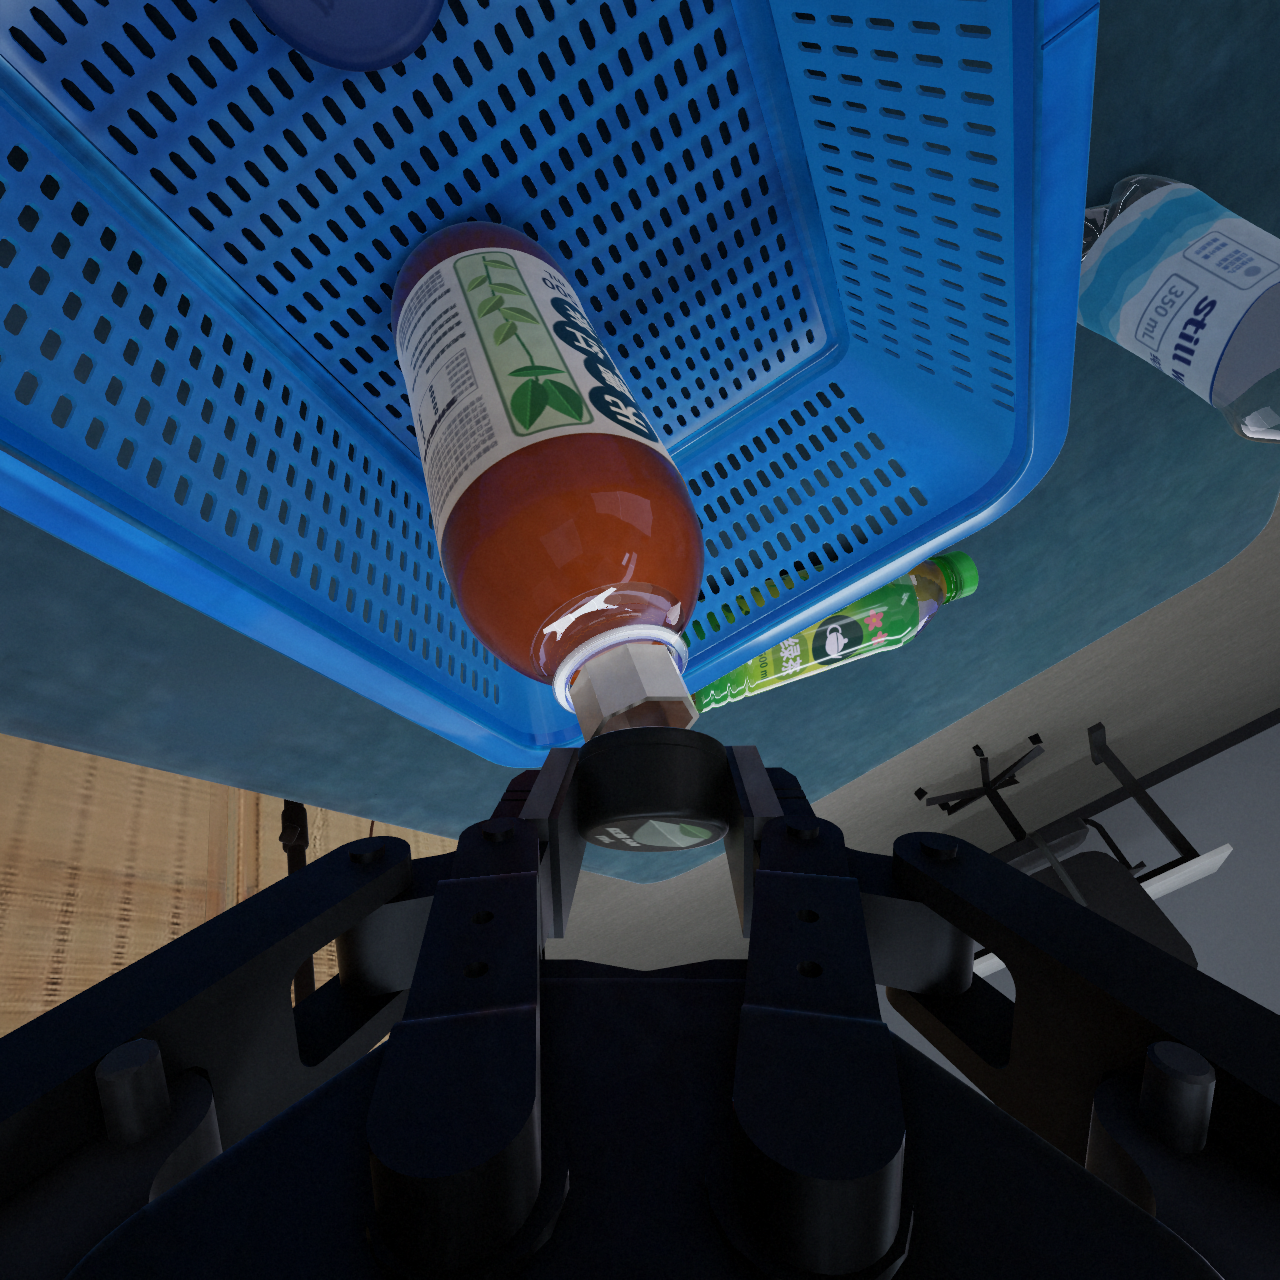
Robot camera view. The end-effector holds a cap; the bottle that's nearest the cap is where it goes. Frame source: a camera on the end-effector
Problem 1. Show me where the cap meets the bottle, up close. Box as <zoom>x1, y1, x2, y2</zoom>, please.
<zoom>530, 650, 790, 910</zoom>
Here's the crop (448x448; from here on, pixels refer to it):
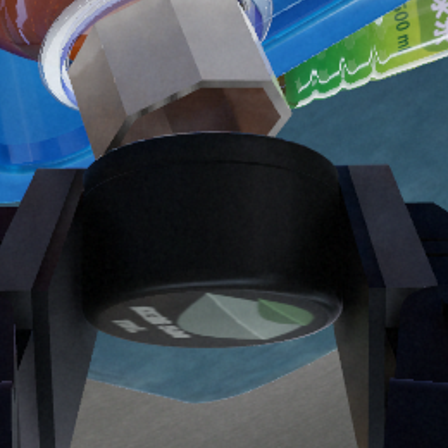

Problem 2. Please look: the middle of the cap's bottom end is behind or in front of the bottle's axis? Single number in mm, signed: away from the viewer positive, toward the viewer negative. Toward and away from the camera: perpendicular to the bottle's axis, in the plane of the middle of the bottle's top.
0

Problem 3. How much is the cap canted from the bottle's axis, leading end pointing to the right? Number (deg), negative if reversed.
19

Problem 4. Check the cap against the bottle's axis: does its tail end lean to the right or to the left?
left

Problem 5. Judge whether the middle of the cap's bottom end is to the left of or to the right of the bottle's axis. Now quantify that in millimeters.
0 mm

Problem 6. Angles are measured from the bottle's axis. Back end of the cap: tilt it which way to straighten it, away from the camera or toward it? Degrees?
Toward the camera, 6°
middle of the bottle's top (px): [196, 139]
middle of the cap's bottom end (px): [210, 178]
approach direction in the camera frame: [-0.31, -0.74, 0.59]
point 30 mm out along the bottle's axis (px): [284, 365]
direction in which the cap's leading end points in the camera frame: [-0.01, -0.87, 0.49]
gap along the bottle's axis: 6 mm
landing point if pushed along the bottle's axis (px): [195, 139]
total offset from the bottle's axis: 0 mm
